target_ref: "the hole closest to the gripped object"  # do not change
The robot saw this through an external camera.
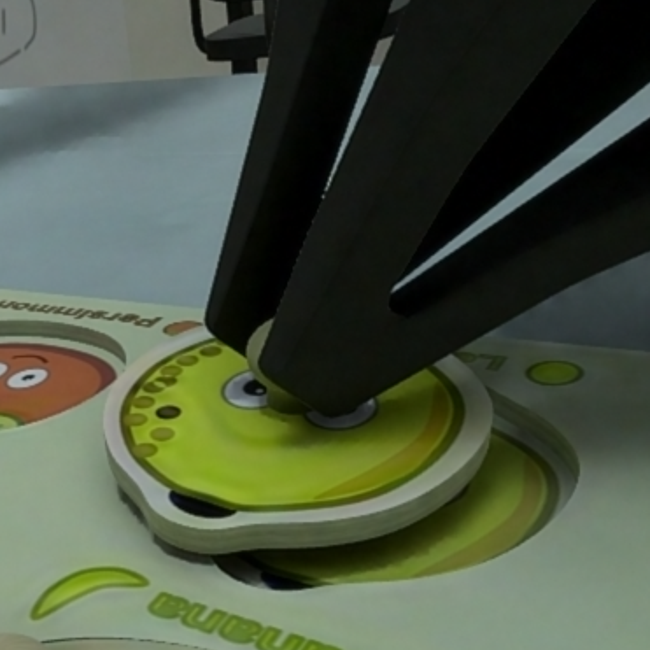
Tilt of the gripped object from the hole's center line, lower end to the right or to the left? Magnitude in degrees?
left, 4°

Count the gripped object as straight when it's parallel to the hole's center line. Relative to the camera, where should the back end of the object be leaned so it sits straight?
Away from the camera

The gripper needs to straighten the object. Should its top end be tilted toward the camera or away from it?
away

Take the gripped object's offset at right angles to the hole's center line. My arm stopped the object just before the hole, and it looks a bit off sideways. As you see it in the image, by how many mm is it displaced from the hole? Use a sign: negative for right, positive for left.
+8.5 mm

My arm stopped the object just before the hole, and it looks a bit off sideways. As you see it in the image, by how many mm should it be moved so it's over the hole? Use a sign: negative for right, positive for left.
-8.5 mm

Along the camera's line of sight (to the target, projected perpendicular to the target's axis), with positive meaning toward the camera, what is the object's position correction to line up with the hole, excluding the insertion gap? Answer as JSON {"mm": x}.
{"mm": 4.2}

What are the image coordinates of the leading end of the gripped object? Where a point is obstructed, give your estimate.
[287, 424]

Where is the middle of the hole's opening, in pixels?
[355, 461]

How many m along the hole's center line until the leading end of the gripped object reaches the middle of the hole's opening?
0.0038 m

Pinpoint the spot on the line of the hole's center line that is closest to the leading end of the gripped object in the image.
[355, 436]

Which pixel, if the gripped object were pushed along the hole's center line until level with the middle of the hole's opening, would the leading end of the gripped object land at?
[288, 448]
